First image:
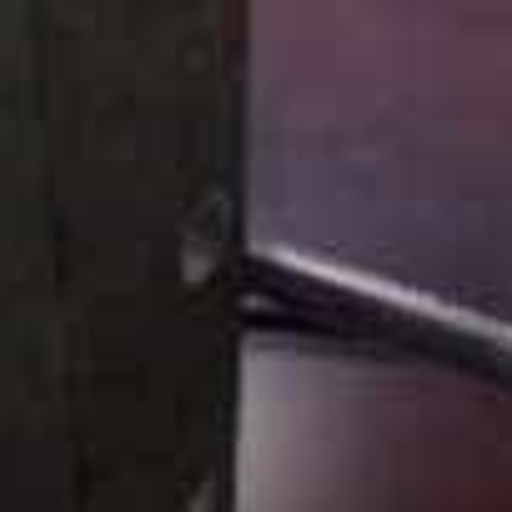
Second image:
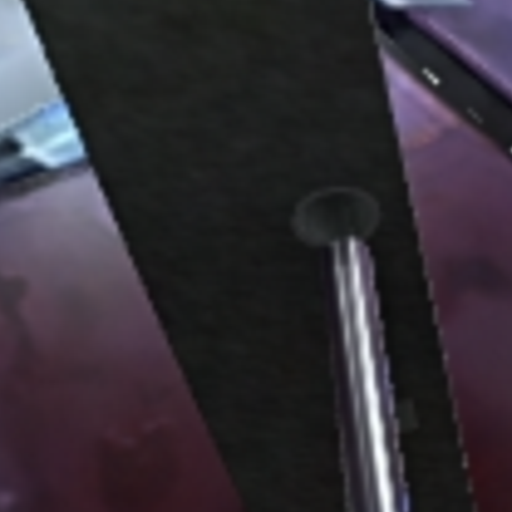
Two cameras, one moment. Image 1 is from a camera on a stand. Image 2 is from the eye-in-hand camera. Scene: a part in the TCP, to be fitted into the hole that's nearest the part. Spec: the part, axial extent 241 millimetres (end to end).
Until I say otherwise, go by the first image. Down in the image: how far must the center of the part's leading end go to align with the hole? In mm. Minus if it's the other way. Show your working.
Leading end at (250, 266), hole at (206, 239)
Gap along the axis ≈ 6.7 mm
Pushed straight in, it lands at (206, 250)
Its miss has a component of 10.1 px down in the image
Scale that way ≈ 7.23 px/mm
Offset = 10.1 / 7.23 = 1.4 mm
Final answer: -1.4
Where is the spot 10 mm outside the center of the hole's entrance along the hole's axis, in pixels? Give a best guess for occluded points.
(272, 263)
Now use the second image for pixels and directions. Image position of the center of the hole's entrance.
(336, 218)
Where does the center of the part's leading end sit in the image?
(345, 255)
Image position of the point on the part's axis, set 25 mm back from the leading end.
(365, 371)
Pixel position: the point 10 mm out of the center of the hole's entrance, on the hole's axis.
(345, 262)
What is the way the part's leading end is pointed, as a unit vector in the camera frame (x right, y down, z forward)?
[-0.11, -0.60, 0.79]
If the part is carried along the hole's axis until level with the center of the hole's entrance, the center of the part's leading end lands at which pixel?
(339, 227)
